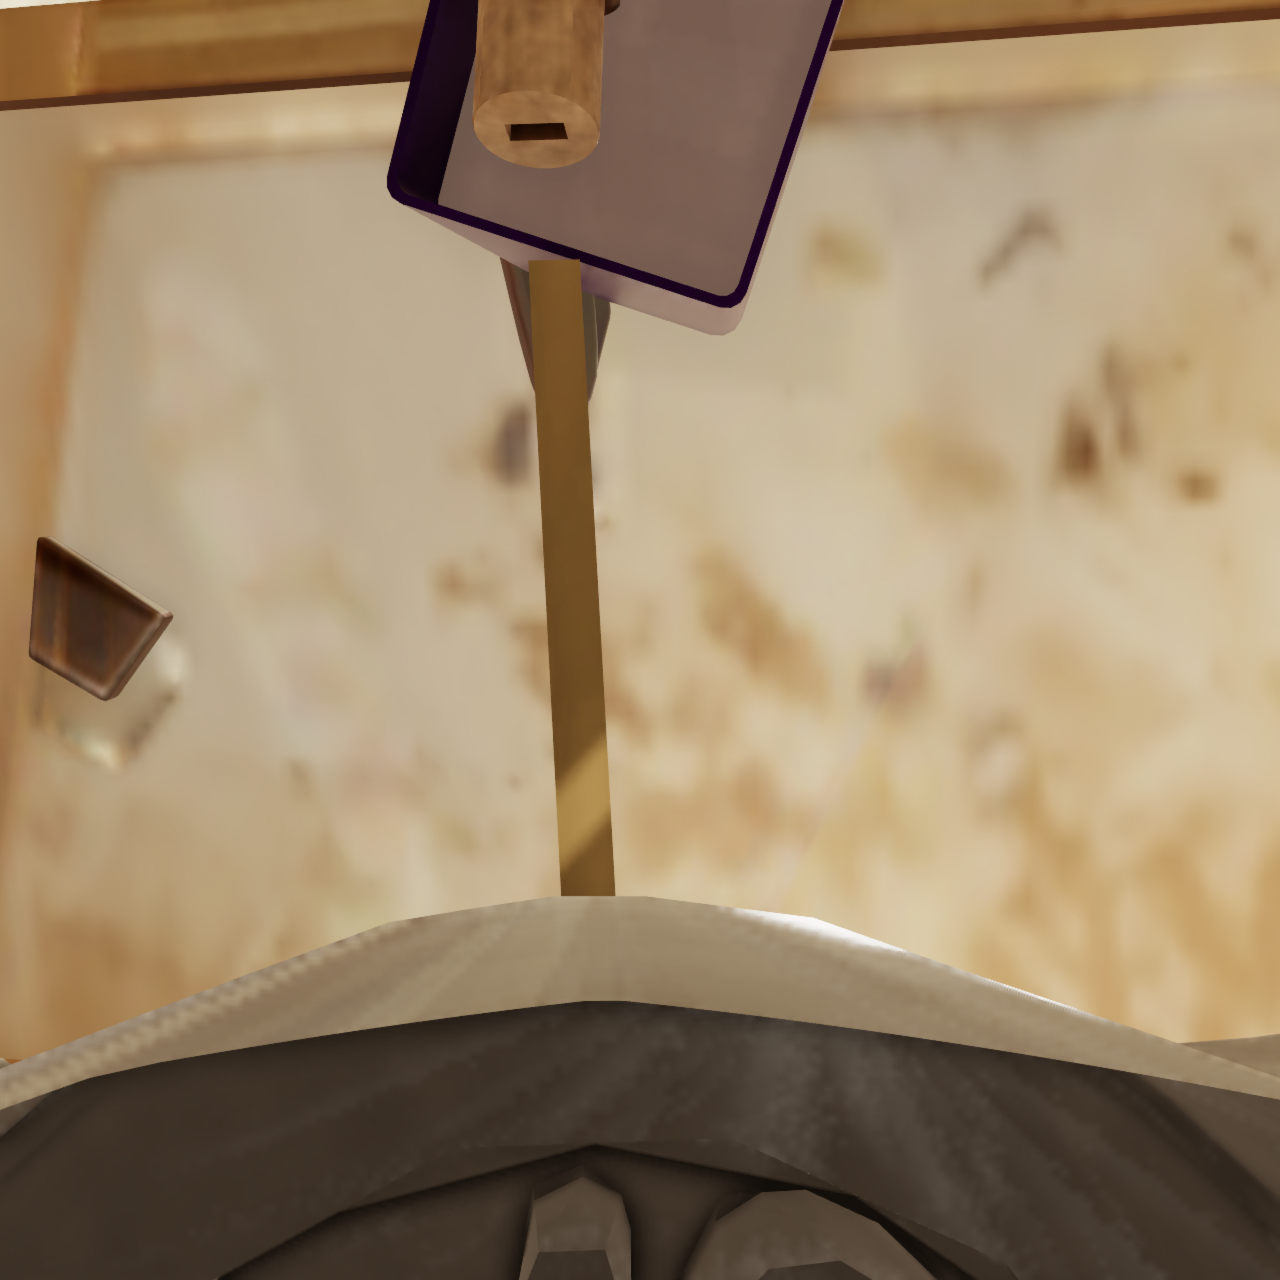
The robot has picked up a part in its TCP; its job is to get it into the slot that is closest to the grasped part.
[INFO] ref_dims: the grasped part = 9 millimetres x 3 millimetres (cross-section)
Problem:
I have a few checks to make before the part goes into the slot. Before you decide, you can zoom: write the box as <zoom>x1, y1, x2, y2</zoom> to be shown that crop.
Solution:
<zoom>350, 0, 750, 400</zoom>
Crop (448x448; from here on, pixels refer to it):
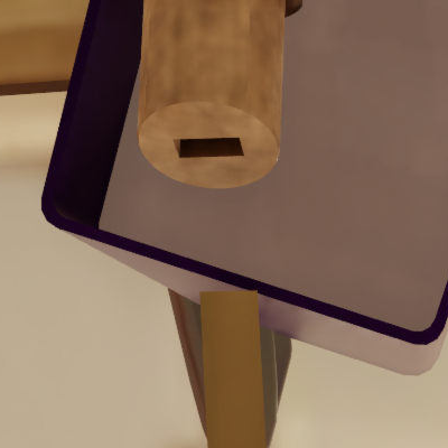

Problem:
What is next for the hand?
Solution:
Swing the part's back end 5.3° left, pivoting on its leading end. Twist it 9.7° counterclockwise, as seen from its back end. Shift the part 4 mm left and 2 mm away from the camera. Then slide it straight in.
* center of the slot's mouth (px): (208, 147)
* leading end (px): (228, 295)
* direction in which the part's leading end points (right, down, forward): [-0.06, -0.99, 0.08]
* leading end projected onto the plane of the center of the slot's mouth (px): (235, 141)
